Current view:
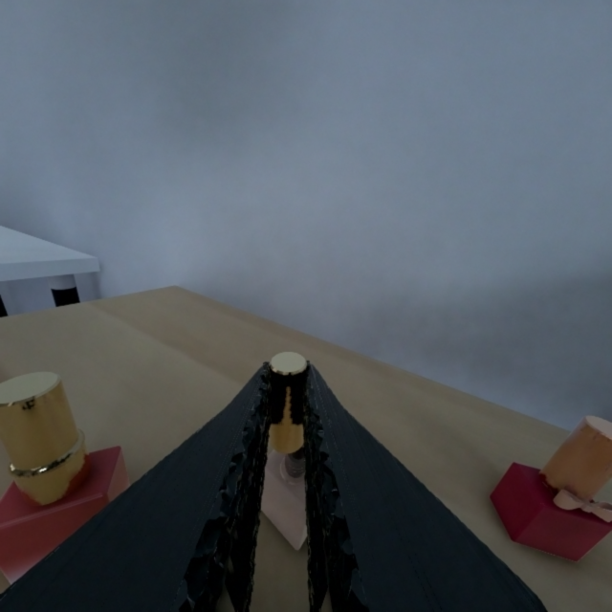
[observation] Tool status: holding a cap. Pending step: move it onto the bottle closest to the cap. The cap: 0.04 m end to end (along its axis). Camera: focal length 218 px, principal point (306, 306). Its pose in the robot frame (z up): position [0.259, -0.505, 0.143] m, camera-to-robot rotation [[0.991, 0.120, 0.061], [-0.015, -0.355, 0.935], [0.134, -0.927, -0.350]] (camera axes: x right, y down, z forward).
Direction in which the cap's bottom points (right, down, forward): [-0.04, 0.93, 0.35]
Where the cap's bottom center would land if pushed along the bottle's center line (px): (284, 451)
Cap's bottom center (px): (286, 436)

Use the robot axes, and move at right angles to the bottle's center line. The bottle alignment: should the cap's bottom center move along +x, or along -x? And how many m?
+x, 0.0063 m
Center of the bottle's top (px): (298, 452)
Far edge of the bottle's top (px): (299, 442)

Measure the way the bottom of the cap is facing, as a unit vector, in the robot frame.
[0.09, 0.00, -1.00]
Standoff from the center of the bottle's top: 0.0102 m

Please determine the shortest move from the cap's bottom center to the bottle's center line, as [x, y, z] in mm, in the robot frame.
[6.3, 0.3, 0.0]
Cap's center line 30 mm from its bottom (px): (287, 381)
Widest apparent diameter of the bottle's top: 22 px
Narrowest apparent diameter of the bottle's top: 21 px

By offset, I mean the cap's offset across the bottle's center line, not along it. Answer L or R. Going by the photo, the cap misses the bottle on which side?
L

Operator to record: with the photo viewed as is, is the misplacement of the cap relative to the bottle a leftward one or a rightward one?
Leftward
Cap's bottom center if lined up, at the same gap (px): (300, 436)
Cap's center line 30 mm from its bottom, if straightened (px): (294, 381)

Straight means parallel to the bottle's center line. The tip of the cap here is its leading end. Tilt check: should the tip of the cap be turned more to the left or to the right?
left

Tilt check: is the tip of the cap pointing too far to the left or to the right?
right
